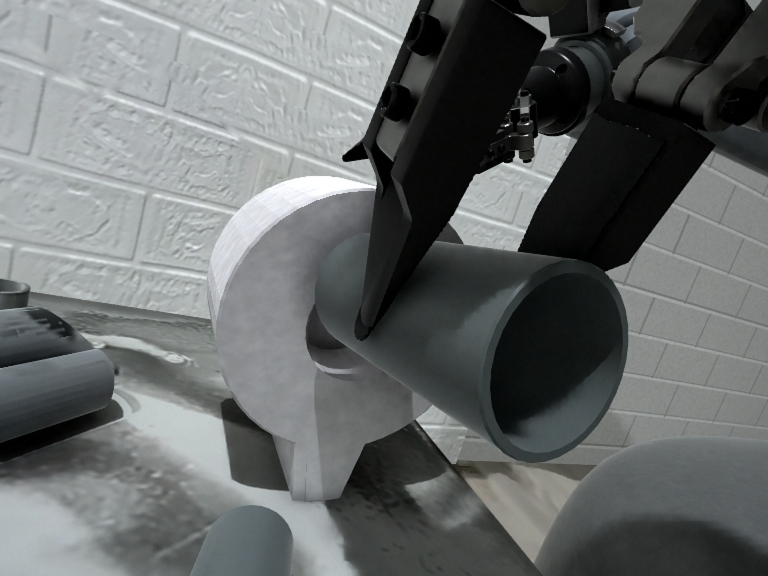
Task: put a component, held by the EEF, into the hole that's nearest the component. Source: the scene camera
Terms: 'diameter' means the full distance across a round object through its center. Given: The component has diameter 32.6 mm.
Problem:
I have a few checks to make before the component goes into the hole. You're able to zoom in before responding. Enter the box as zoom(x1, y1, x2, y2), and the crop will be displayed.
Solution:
zoom(170, 136, 610, 576)
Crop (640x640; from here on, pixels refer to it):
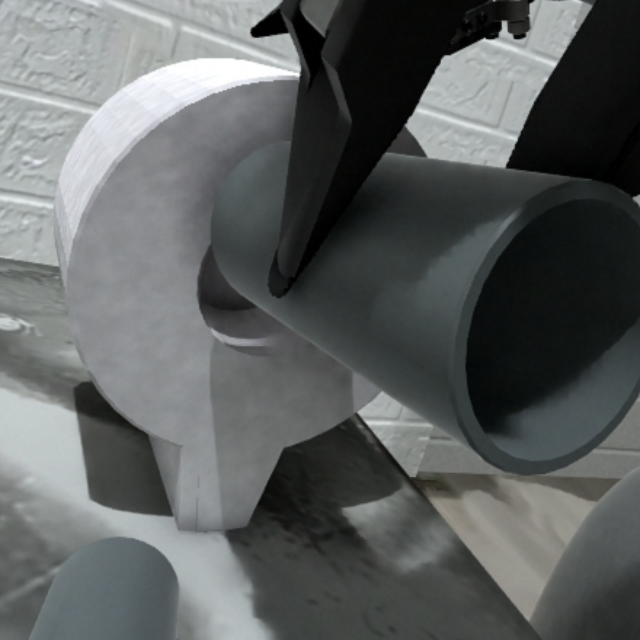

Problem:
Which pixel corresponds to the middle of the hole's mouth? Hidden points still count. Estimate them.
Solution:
(279, 280)

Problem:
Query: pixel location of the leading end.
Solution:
(289, 225)

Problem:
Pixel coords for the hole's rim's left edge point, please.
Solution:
(196, 293)

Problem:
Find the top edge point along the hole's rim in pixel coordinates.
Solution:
(278, 199)

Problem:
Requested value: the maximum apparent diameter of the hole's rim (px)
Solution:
169

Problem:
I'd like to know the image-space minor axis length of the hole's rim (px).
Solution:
145

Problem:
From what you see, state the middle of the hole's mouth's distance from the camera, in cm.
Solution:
14.2 cm

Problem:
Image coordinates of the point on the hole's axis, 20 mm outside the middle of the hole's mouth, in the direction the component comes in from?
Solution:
(317, 319)

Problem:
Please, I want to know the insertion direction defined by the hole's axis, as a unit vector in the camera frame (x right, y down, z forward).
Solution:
[-0.39, -0.28, 0.88]

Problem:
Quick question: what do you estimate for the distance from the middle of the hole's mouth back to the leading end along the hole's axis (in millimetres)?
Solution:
7.0

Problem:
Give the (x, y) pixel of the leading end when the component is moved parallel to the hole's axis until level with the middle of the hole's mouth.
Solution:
(277, 215)

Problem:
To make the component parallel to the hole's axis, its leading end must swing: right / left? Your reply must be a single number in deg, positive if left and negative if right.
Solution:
-5

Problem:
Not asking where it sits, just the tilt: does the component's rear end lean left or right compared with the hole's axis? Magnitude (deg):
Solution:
5° right

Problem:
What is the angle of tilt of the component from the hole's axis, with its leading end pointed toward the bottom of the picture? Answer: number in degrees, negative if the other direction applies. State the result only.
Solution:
6

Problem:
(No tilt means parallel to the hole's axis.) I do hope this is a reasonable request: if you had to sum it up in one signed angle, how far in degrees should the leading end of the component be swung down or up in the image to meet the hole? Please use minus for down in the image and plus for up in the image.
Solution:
+6°

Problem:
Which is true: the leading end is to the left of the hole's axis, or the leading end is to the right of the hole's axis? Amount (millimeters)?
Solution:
0.3 mm left

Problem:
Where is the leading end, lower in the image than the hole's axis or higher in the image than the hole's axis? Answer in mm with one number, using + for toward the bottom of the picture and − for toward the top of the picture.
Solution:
-14.4

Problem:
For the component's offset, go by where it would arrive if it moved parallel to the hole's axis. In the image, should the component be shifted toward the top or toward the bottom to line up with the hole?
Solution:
Toward the bottom
